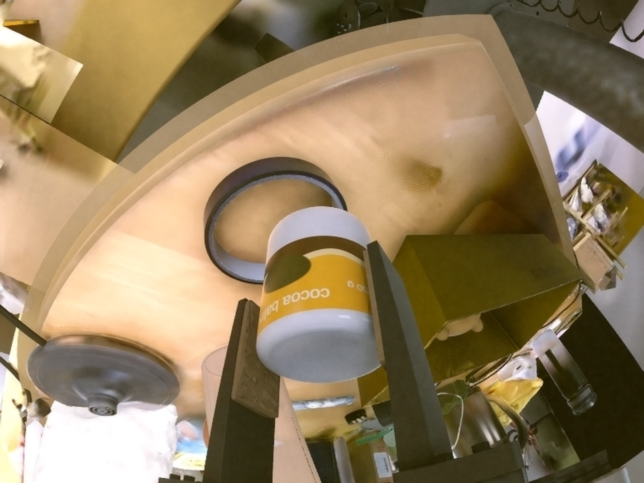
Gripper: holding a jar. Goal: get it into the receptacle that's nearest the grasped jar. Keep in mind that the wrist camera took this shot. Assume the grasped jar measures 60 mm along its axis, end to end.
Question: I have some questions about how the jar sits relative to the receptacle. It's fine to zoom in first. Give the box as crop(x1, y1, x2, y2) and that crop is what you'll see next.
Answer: crop(150, 110, 480, 440)
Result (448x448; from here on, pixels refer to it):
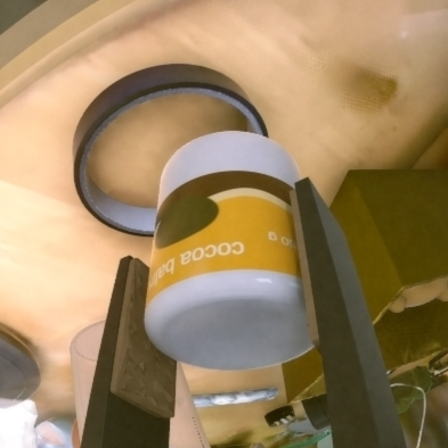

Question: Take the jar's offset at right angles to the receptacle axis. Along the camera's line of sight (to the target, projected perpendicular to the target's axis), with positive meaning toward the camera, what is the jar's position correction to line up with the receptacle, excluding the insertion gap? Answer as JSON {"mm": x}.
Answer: {"mm": -3.2}

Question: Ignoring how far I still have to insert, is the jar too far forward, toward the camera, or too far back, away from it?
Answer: It's too far forward.

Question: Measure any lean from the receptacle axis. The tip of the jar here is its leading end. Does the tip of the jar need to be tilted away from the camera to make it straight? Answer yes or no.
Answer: no

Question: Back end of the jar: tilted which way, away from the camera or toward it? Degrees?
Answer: Toward the camera, 4.2°

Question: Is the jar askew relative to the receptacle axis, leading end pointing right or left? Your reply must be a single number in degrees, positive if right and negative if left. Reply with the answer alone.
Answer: 14.8

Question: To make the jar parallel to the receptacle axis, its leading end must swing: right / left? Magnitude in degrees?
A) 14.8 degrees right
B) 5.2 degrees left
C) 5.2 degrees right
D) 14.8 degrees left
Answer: D

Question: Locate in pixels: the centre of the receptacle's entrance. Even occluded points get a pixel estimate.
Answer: (175, 170)

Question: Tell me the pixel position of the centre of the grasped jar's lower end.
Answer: (230, 185)

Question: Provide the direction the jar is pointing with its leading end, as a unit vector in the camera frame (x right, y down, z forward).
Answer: [-0.04, -0.68, 0.73]

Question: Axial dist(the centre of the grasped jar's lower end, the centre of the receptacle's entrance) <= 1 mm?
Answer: No

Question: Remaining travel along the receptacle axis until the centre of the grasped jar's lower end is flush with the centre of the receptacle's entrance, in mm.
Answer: 21.4 mm

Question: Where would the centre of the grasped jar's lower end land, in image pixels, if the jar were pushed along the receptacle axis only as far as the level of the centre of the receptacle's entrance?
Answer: (214, 149)

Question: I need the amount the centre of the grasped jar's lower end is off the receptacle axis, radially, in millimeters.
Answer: 17.7
